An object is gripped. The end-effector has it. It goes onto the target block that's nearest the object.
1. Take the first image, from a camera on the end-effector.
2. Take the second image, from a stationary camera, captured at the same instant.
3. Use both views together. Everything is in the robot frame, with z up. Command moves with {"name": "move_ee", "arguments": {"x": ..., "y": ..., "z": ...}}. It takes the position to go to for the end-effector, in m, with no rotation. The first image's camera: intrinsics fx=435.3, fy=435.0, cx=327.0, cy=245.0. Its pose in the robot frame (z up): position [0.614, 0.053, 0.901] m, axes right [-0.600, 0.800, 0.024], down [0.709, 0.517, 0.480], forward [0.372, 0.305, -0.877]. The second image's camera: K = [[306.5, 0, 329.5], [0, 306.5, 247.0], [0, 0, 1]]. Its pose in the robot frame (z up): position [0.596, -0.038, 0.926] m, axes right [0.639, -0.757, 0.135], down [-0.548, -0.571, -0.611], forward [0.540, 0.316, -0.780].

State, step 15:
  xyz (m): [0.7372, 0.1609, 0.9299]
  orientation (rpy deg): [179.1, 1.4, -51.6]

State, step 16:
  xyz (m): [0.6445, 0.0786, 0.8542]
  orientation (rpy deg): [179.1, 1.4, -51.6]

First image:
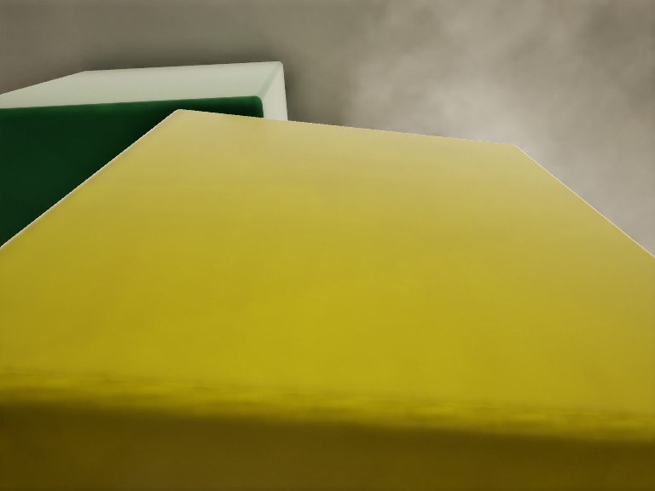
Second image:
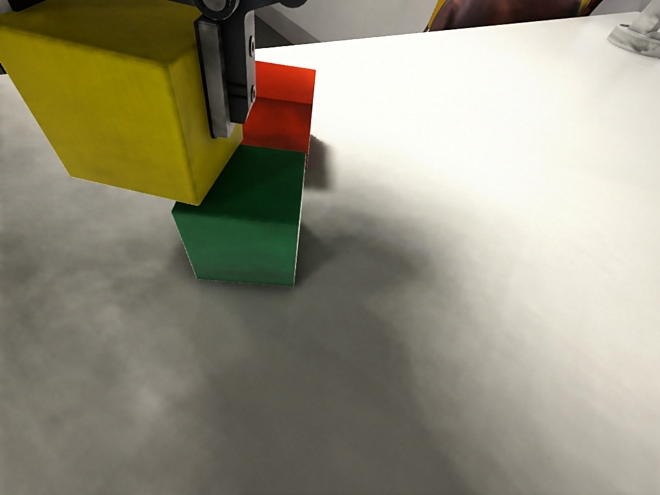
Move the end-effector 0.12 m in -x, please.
{"name": "move_ee", "arguments": {"x": 0.5245, "y": 0.0786, "z": 0.8542}}
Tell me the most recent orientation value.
[179.1, 1.4, -51.6]
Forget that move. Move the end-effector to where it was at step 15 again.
{"name": "move_ee", "arguments": {"x": 0.7372, "y": 0.1609, "z": 0.9299}}
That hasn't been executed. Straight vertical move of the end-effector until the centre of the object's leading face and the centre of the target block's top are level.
{"name": "move_ee", "arguments": {"x": 0.6445, "y": 0.0786, "z": 0.8504}}
